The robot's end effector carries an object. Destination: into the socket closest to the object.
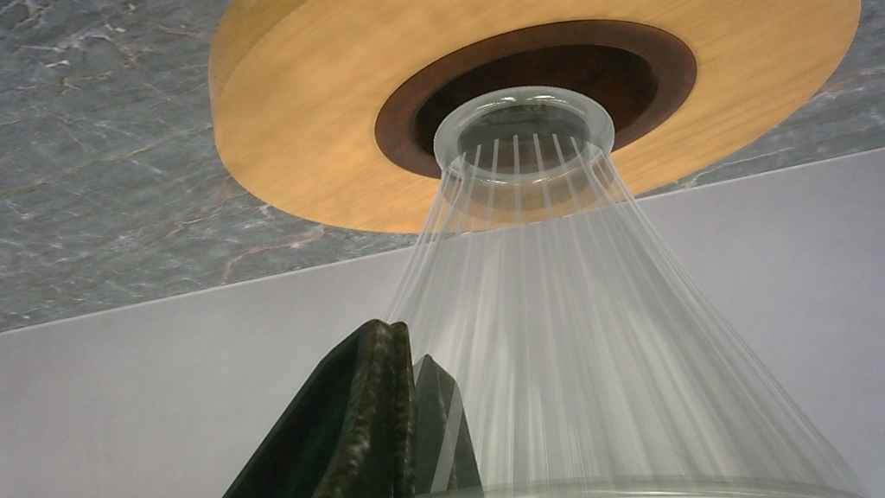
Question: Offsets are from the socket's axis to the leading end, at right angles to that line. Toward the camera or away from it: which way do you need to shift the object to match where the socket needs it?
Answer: Away
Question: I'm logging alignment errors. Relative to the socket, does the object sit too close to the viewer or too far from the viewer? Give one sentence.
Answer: It sits too close to the viewer.
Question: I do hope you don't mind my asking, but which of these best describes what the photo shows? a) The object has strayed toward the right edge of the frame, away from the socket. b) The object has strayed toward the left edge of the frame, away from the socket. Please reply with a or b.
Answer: b
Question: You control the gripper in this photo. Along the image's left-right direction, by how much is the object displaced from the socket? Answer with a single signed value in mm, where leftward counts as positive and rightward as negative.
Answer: +3.2 mm
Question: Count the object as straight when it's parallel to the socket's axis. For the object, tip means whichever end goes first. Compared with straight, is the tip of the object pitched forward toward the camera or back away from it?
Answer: The tip is pitched back away from the camera.
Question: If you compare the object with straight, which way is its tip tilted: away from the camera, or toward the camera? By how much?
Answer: Away from the camera, 8 degrees
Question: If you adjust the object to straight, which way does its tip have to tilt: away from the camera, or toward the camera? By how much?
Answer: Toward the camera, 8 degrees
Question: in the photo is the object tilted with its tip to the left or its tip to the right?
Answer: right
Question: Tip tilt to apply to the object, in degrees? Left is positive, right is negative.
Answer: +6°
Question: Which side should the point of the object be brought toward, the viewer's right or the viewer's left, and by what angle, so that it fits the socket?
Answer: The viewer's left, 6°
